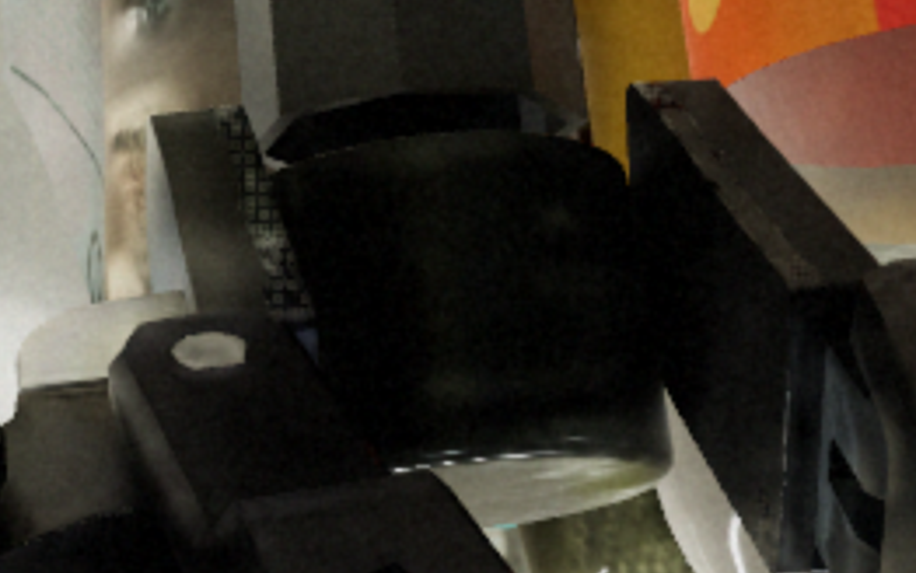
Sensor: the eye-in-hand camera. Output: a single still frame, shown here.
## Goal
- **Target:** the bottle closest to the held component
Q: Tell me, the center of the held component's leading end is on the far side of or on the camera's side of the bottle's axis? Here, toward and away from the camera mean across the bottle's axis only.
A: Camera's side
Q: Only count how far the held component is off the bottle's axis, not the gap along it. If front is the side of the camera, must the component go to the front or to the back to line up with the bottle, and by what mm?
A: To the back, 3.7 mm.
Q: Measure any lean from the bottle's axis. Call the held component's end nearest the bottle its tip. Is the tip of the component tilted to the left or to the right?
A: The tip is tilted to the left.
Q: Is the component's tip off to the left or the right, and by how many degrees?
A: The left, 3°
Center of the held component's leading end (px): [419, 198]
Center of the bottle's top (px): [413, 138]
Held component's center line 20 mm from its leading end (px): [456, 443]
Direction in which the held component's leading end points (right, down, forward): [-0.08, -0.91, 0.40]
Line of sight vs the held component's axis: 73°
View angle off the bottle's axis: 73°
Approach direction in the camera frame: [-0.04, -0.93, 0.37]
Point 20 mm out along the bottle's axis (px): [438, 374]
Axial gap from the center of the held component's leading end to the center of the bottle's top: 6.2 mm
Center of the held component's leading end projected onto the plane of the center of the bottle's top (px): [411, 126]
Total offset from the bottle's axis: 3.7 mm
